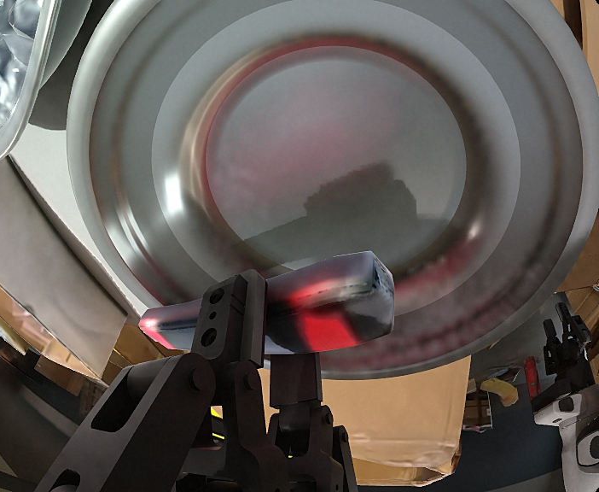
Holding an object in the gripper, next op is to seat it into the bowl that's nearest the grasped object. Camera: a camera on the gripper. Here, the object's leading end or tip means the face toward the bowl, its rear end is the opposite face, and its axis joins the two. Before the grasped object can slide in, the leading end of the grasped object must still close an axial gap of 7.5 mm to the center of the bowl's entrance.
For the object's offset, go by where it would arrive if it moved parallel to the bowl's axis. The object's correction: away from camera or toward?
Toward the camera.

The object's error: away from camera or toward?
Away from the camera.

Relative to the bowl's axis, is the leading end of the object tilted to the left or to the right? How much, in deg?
Right, 1°
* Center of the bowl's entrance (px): (332, 272)
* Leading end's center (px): (249, 308)
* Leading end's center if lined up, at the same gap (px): (331, 286)
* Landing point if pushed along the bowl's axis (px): (253, 296)
